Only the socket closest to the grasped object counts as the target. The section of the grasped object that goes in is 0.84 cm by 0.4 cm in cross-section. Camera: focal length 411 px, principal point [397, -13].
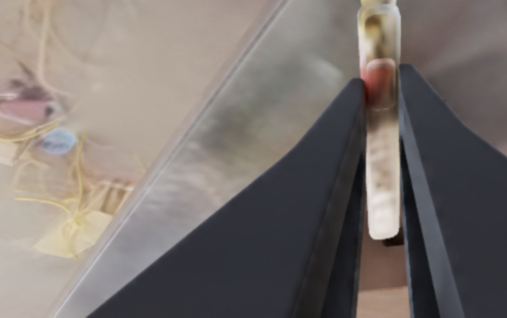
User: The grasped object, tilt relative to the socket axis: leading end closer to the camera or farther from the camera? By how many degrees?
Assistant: 1 degree closer

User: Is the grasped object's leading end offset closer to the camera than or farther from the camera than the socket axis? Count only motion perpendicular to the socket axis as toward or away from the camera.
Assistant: closer

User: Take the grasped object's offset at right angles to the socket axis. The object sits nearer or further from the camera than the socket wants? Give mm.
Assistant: Nearer, 8.3 mm.

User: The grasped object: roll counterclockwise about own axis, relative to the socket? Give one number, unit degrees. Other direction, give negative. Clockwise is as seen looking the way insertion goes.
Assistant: 7

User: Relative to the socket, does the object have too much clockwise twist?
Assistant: No.

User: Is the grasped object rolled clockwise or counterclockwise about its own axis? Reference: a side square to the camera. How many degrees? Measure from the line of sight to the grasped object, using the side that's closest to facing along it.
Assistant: 6 degrees counterclockwise

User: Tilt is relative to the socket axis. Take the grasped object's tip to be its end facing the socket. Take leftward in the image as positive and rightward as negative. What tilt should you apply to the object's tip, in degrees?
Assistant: -8°

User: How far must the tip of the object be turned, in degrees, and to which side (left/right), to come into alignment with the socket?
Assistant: 8 degrees, right

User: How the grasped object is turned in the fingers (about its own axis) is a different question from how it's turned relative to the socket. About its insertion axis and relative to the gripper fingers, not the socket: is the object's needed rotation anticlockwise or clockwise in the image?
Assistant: clockwise

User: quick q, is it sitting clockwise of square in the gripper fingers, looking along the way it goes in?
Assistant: no

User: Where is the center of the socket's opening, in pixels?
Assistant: [397, 236]

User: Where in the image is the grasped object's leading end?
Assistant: [384, 233]

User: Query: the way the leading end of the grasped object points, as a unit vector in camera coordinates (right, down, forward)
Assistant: [0.00, 0.88, 0.48]

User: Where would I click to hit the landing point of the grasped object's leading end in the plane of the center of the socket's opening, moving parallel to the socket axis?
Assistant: [393, 267]

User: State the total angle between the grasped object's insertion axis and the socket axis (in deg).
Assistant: 8
